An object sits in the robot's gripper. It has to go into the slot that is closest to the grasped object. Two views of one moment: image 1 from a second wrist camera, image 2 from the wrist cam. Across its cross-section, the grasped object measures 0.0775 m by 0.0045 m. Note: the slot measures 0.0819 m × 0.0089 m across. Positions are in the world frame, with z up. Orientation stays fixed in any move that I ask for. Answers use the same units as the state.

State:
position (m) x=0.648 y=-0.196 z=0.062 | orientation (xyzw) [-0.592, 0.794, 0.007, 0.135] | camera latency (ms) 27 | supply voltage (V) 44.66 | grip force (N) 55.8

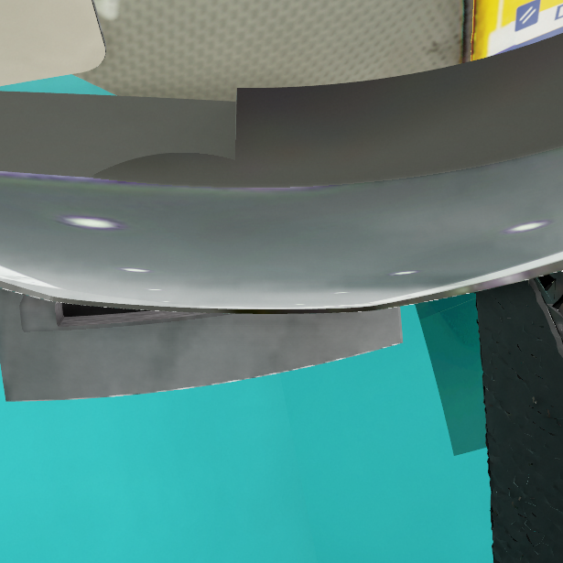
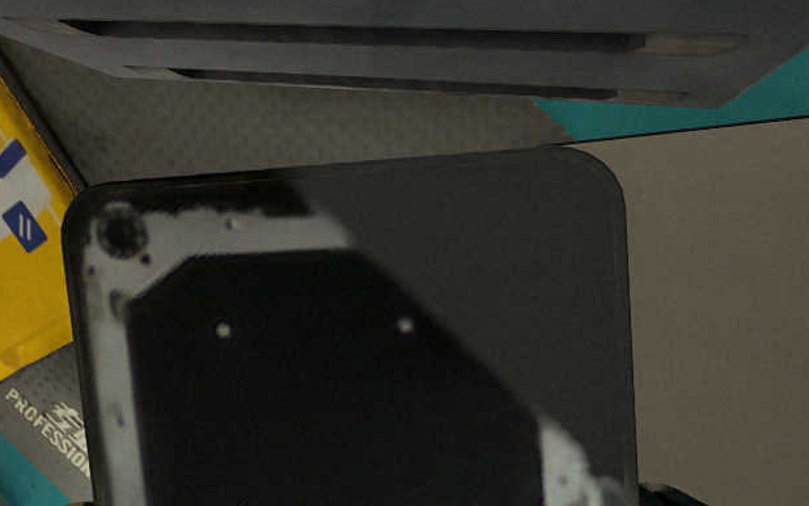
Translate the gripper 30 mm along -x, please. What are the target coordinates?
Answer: x=0.618 y=-0.196 z=0.062

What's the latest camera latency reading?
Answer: 27 ms
